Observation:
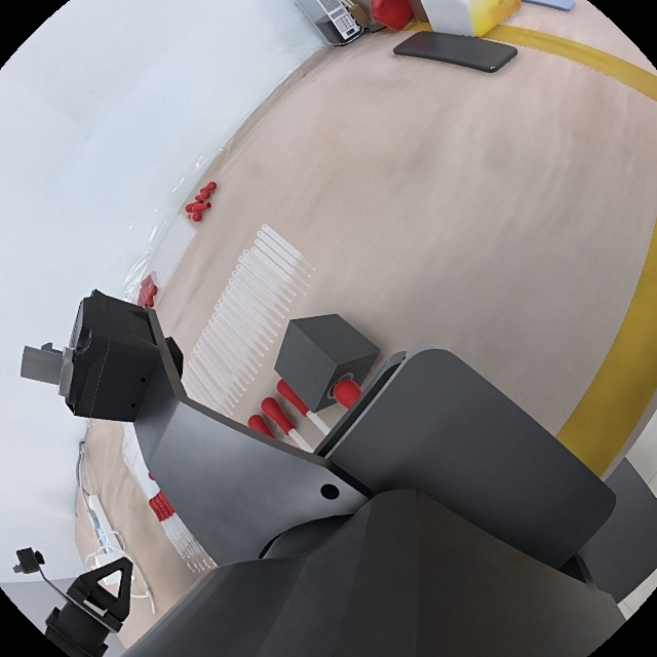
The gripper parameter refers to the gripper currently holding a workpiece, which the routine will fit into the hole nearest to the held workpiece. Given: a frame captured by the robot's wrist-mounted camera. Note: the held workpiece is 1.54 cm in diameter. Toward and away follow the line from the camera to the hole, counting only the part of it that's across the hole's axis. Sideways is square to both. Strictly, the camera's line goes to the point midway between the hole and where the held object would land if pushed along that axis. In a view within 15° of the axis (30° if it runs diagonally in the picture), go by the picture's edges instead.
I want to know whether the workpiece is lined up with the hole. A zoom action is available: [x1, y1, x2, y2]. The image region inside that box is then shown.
[270, 330, 380, 440]
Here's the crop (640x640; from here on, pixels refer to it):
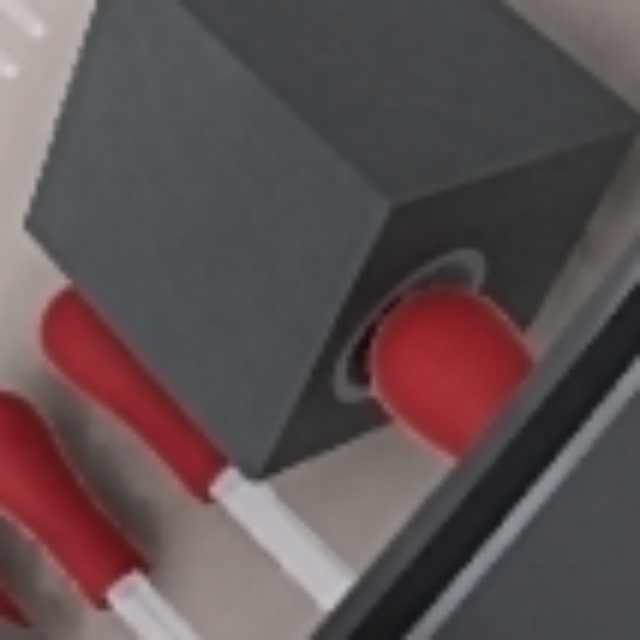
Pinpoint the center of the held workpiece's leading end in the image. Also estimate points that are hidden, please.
(398, 315)
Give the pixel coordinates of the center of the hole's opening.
(411, 326)
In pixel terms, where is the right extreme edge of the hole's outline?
(470, 267)
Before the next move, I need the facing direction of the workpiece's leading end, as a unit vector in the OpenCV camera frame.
[-0.60, -0.53, 0.60]
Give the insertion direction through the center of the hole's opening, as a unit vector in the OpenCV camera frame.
[-0.64, -0.57, 0.51]
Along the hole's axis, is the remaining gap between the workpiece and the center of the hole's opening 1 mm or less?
yes
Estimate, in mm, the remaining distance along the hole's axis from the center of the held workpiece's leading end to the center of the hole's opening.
0.9 mm
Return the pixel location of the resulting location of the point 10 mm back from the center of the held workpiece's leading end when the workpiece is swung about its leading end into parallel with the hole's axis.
(463, 378)
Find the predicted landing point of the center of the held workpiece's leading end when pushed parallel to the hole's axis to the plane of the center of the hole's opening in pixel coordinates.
(392, 309)
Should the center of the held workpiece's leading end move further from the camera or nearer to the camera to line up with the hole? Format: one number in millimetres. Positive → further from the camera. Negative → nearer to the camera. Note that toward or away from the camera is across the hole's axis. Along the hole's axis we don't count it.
7.3
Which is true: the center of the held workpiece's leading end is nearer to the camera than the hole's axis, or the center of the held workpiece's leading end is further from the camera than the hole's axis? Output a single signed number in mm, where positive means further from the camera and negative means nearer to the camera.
-7.3
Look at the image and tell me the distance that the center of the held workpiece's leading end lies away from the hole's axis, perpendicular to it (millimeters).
7.3 mm
